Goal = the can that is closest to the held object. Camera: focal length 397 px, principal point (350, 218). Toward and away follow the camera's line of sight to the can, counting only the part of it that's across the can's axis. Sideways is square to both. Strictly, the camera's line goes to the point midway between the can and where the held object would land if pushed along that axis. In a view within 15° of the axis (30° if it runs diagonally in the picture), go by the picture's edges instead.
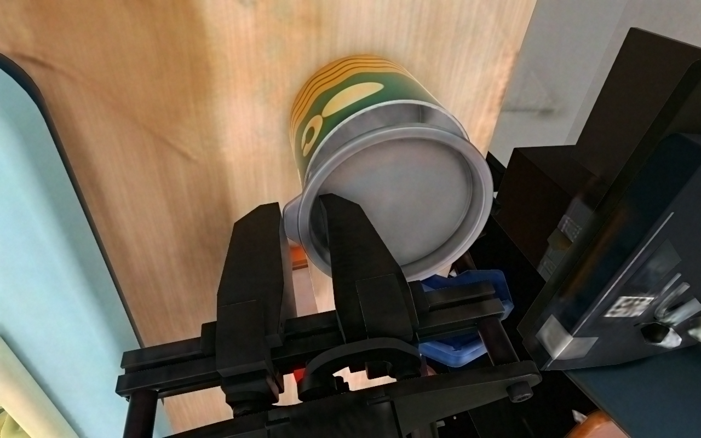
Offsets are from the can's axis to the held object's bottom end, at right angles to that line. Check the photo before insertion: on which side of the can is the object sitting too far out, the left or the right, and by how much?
The left, 3 mm
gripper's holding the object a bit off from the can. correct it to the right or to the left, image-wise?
to the right
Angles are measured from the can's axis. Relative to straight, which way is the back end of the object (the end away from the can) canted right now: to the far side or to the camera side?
Camera side
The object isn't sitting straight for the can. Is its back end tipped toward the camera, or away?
Toward
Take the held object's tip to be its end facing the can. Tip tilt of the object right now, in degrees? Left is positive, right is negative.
-2°
